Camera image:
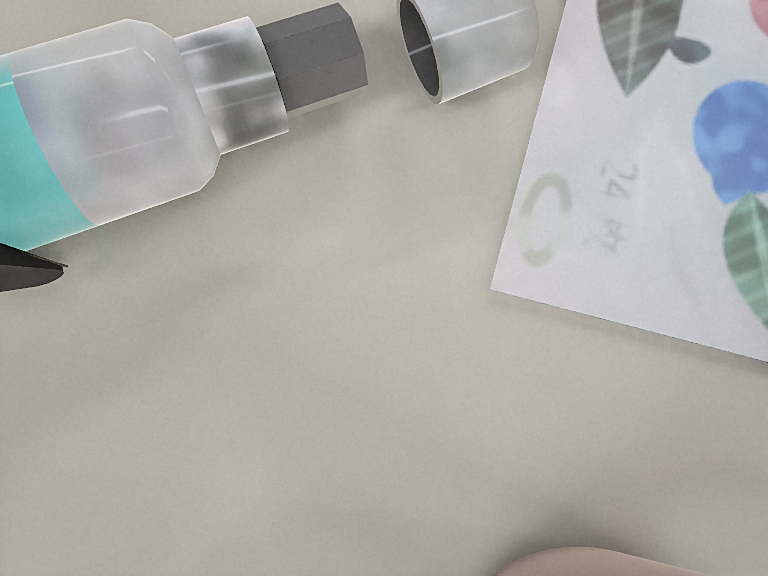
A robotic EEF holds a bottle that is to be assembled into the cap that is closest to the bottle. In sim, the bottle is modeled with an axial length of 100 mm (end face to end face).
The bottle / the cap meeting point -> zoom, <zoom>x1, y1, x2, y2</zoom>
<zoom>70, 0, 530, 460</zoom>
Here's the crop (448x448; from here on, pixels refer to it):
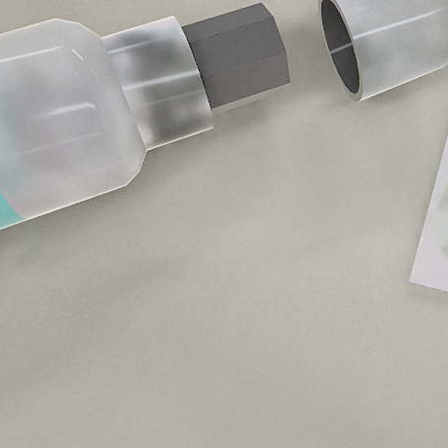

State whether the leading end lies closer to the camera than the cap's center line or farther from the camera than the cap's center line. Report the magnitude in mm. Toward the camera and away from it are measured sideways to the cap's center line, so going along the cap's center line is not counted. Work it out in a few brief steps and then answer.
Leading end at (273, 48), cap at (339, 47)
Gap along the axis ≈ 13.1 mm
Pushed straight in, it lands at (325, 27)
Its miss has a component of 8.1 px farther from the camera
Scale that way ≈ 1.07 px/mm
Offset = 8.1 / 1.07 = 7.6 mm
So: farther, 7.6 mm

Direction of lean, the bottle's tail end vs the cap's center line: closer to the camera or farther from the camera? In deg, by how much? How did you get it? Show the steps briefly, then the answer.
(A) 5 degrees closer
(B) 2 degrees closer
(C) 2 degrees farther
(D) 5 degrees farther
If it were straight, the bottle would be seen about 81° from end-on
It's seen about 76° from end-on
Its tail end leans 81 - 76 = 5° closer to the camera, so its leading end points farther from the camera
So: A
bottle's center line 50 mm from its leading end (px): (61, 116)
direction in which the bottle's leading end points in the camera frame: [0.91, -0.37, 0.17]
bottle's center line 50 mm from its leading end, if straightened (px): (70, 128)
